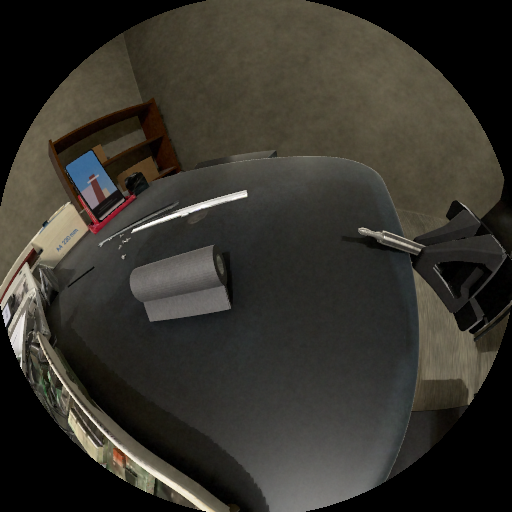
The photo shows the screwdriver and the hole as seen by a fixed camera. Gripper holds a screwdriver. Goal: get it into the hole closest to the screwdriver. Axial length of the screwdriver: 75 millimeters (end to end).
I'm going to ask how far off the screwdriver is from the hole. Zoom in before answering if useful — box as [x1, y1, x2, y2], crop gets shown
[140, 50, 450, 360]
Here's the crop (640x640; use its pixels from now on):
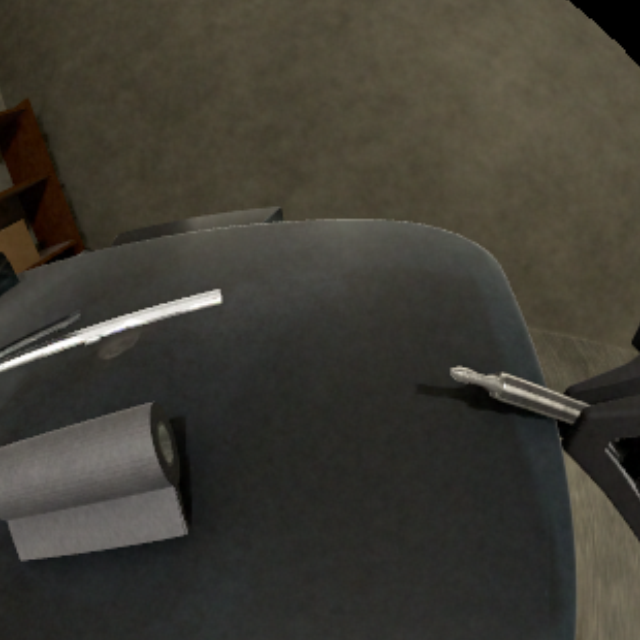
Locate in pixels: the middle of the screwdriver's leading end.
(450, 370)
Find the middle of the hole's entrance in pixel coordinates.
(165, 443)
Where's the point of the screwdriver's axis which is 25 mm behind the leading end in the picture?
(525, 394)
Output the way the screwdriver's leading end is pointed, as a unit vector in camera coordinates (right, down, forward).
[-0.98, -0.18, -0.02]
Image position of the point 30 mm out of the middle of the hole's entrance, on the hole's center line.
(301, 409)
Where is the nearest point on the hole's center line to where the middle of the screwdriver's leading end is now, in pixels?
(444, 373)
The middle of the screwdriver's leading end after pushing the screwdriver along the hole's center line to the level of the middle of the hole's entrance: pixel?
(161, 443)
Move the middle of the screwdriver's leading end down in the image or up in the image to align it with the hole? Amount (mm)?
0.3 mm down
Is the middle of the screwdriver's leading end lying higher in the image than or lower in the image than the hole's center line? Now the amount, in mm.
0.3 mm higher
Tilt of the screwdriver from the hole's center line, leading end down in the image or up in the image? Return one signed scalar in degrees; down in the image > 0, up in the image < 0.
-24.4
